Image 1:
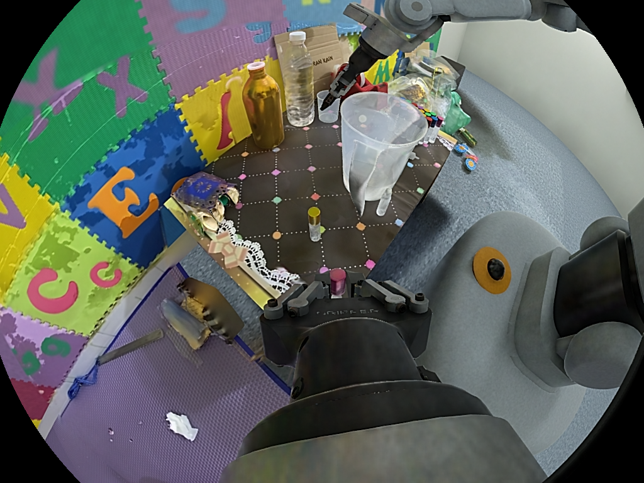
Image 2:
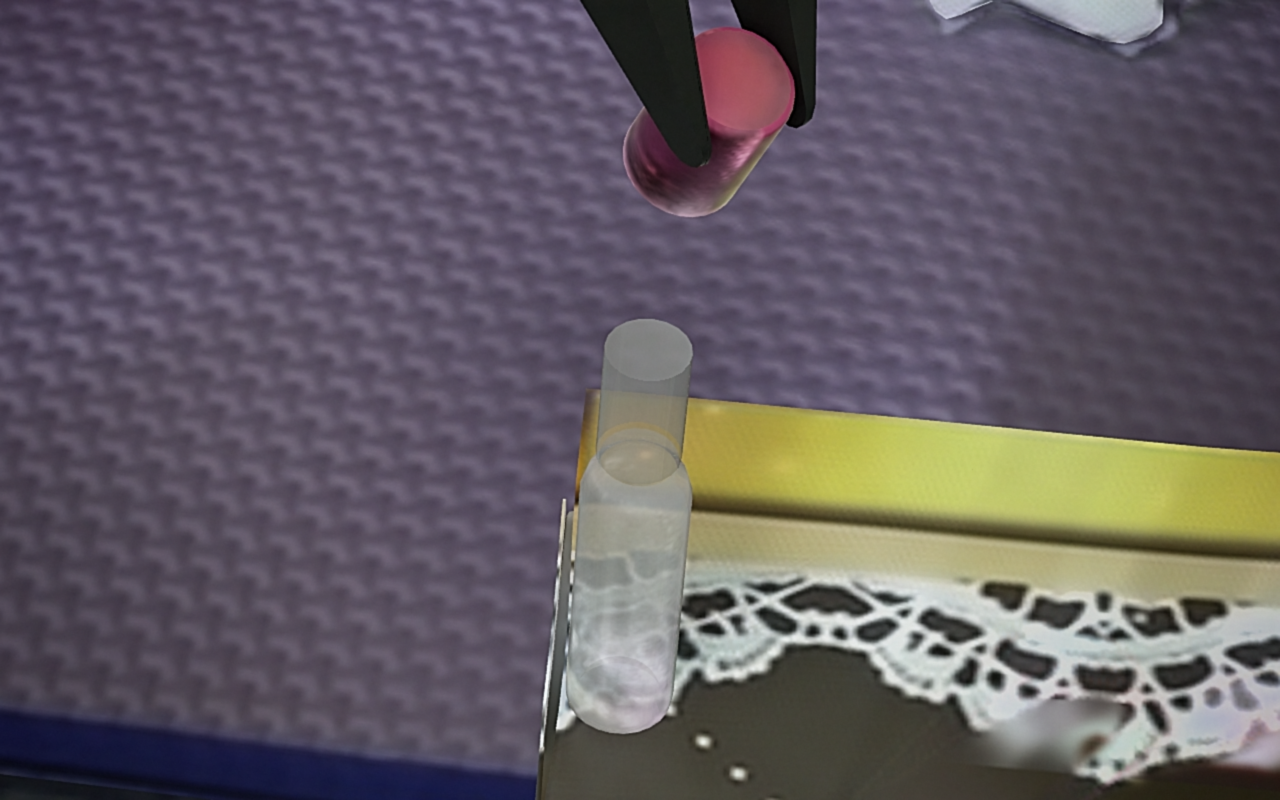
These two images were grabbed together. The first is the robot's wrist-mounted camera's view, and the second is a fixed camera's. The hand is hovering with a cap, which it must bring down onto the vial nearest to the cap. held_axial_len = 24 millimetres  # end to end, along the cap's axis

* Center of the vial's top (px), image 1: (336, 298)
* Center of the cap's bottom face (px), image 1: (337, 289)
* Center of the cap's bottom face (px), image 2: (681, 161)
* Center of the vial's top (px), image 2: (648, 349)
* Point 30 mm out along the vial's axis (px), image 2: (663, 194)
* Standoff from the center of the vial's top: 36 mm
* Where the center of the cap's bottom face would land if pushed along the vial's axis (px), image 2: (662, 348)
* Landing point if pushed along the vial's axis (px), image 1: (335, 297)
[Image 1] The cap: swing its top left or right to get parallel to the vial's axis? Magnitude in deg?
2° right
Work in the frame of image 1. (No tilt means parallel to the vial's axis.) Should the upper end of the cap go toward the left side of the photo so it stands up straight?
No
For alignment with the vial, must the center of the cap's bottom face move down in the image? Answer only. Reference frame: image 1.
Yes
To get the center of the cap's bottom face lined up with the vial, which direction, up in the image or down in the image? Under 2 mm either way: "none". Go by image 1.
none
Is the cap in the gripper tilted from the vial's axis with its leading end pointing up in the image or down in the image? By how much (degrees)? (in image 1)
24° down
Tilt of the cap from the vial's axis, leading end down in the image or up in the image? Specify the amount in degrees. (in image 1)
24° down
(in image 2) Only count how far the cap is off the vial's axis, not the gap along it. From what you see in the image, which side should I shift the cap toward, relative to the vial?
The left
